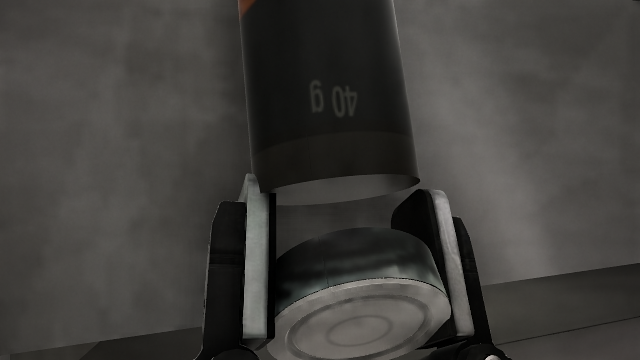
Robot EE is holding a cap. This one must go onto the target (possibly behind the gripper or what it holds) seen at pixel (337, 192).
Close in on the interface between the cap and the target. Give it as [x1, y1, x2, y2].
[110, 0, 470, 360]
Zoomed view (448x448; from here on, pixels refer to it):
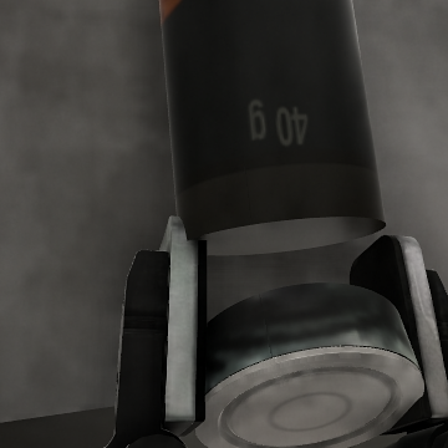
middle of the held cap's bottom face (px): [296, 348]
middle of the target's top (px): [282, 239]
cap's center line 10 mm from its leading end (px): [307, 398]
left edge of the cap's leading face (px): [191, 368]
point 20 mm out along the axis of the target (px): [294, 342]
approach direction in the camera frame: [-0.10, -0.98, 0.18]
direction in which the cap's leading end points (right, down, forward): [-0.14, -0.72, 0.68]
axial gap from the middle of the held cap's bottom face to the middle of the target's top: 21.1 mm
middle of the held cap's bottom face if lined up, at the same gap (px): [295, 348]
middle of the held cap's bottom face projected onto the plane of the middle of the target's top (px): [284, 239]
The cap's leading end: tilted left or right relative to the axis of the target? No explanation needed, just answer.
left
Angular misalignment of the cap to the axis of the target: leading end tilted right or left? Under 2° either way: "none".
left
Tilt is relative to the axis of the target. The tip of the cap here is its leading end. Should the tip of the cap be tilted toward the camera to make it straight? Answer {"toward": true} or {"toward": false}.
{"toward": true}
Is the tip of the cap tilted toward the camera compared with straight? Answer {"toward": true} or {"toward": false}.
{"toward": false}
